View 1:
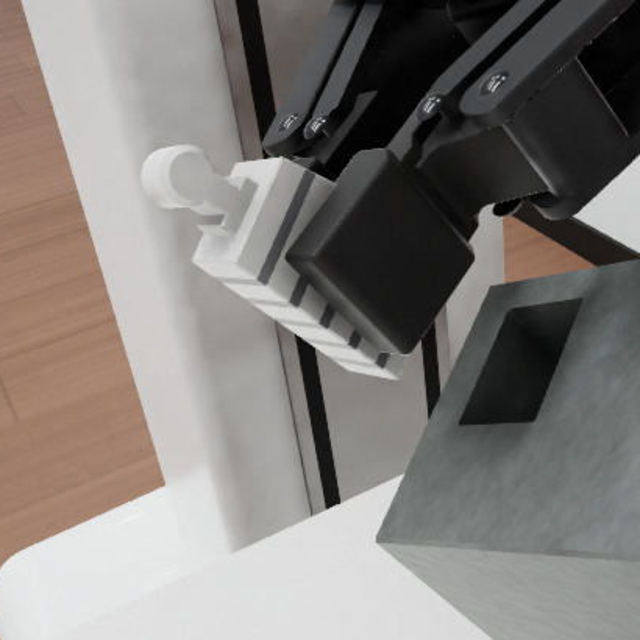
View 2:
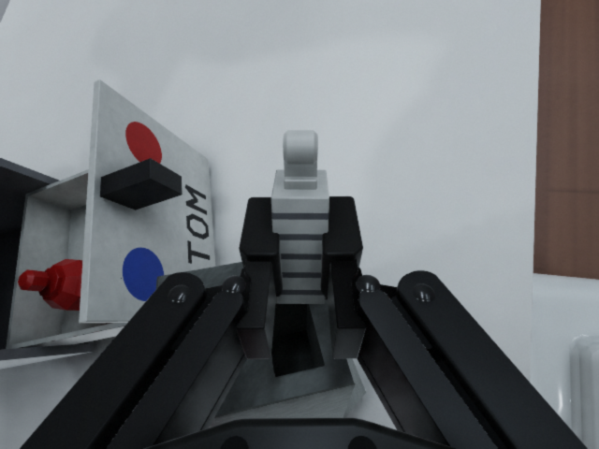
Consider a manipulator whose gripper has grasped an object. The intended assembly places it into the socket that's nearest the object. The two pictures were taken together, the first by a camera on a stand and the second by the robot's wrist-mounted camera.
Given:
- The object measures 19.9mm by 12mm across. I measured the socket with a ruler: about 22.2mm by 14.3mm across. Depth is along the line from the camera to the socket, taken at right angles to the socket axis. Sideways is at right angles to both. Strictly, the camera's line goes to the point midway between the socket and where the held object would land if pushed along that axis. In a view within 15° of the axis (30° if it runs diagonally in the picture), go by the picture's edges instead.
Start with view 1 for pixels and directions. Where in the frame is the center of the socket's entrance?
(520, 361)
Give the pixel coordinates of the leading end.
(400, 308)
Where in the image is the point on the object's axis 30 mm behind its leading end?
(221, 202)
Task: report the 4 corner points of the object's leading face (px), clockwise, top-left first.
(402, 243), (455, 243), (399, 381), (348, 371)
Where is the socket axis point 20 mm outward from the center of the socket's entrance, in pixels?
(440, 272)
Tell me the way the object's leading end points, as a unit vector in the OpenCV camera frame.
[0.73, 0.40, 0.55]
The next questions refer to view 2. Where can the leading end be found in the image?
(300, 276)
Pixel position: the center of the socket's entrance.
(292, 334)
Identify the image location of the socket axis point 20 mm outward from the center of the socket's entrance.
(290, 299)
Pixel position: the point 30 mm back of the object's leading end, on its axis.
(300, 173)
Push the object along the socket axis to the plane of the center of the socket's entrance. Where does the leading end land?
(301, 313)
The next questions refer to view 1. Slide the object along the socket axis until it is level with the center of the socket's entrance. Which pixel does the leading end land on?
(485, 396)
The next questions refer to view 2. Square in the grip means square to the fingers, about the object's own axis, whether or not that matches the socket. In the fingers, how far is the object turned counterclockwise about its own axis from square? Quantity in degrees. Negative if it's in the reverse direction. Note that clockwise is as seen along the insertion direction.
-0.5
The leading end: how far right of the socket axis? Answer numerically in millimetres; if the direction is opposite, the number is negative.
2.9
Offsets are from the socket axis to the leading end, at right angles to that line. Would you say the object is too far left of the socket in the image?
No
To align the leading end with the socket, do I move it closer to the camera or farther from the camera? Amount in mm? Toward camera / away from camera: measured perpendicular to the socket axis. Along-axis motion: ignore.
closer, 6.7 mm
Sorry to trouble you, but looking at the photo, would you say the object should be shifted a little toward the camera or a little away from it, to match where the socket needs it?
toward
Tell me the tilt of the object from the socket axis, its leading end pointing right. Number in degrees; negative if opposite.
-0.6
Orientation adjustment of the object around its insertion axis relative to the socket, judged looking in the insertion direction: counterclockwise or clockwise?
counterclockwise
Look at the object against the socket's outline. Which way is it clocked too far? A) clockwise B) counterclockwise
A
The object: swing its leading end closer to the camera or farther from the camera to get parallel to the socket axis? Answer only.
farther
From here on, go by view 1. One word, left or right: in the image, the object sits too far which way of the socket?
left
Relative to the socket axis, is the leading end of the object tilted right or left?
right
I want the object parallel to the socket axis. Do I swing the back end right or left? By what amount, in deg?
right, 12.6°
